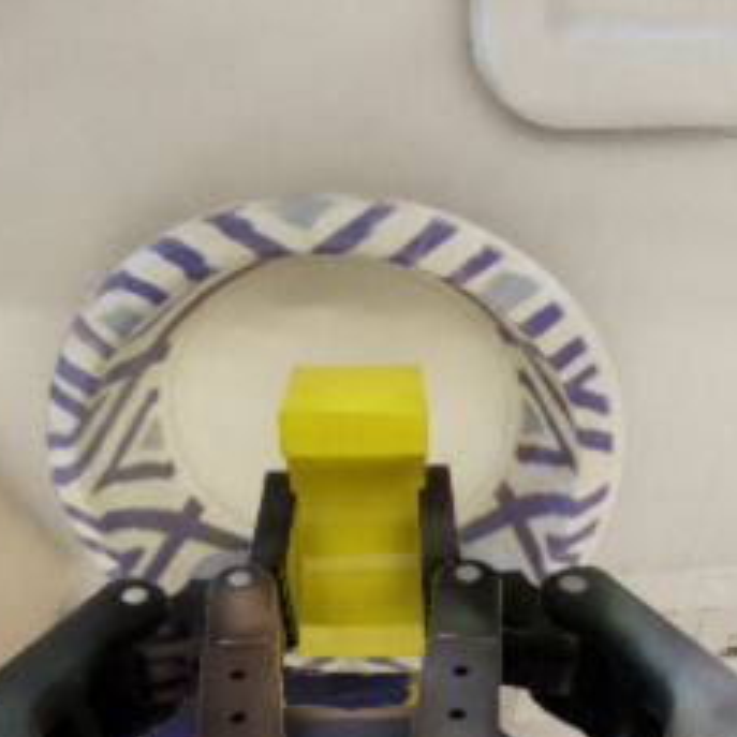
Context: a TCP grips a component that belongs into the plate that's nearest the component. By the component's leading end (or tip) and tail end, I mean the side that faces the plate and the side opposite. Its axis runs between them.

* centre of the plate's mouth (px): [331, 492]
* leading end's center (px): [360, 484]
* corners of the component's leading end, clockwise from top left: [292, 366], [421, 363], [422, 588], [306, 589]
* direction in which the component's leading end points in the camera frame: [0.08, -0.23, 0.97]
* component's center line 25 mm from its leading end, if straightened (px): [359, 553]
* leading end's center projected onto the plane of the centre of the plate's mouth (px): [361, 459]
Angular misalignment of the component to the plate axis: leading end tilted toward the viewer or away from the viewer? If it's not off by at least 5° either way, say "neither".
away
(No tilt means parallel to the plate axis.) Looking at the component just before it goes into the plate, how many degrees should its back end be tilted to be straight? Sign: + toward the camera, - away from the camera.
-10°
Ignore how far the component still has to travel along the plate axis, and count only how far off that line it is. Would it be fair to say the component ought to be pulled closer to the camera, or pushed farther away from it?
pushed
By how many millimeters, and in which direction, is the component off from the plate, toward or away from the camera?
10.6 mm toward the camera
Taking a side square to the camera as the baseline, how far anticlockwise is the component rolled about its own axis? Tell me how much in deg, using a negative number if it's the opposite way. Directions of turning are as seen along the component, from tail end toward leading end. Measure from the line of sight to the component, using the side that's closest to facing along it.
5
